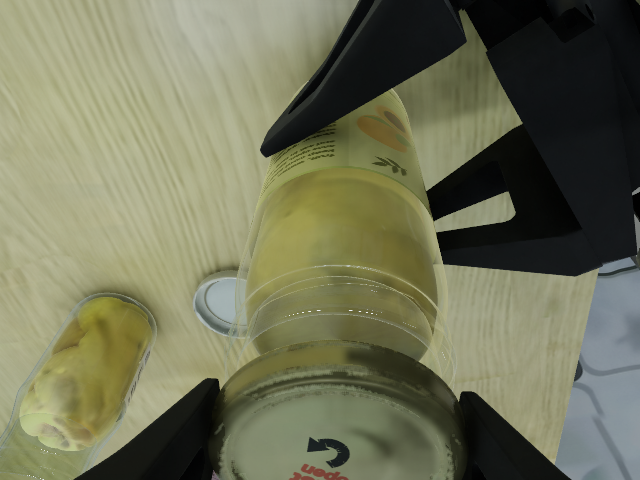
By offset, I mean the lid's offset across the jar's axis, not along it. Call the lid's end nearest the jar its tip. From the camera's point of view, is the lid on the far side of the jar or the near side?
The far side

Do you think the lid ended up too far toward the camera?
No

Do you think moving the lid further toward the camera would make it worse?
No

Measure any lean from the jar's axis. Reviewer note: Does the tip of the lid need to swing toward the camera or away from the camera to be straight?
The tip needs to swing 7° toward the camera.

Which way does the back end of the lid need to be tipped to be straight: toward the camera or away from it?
The back end needs to be tipped away from the camera.
